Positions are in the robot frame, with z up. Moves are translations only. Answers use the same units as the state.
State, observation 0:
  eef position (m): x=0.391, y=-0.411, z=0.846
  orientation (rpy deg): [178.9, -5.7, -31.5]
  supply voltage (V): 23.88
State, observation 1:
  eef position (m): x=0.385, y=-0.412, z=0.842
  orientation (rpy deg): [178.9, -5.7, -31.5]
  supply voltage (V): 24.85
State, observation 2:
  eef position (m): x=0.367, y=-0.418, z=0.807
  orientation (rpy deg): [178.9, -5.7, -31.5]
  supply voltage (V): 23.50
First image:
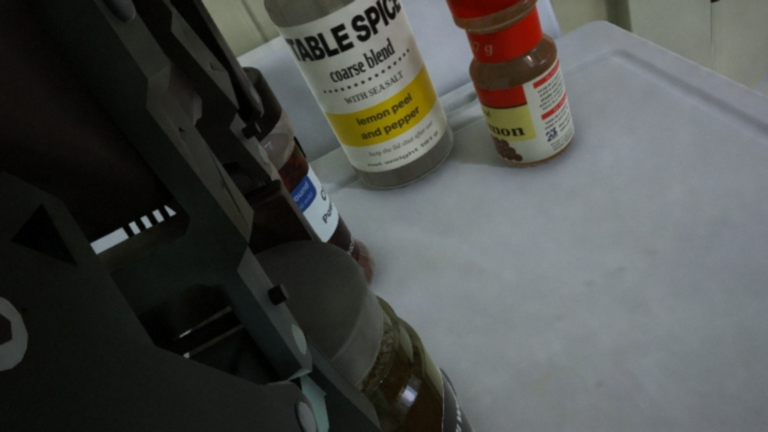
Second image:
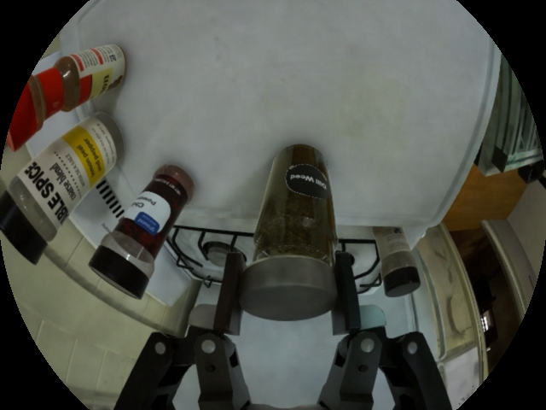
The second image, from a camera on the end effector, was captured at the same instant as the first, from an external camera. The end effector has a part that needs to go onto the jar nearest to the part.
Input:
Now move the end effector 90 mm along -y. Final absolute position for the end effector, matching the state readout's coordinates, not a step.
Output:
x=0.367, y=-0.508, z=0.807
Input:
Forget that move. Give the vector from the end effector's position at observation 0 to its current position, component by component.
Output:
x=-0.024, y=-0.007, z=-0.039
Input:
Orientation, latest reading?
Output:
[178.9, -5.7, -31.5]
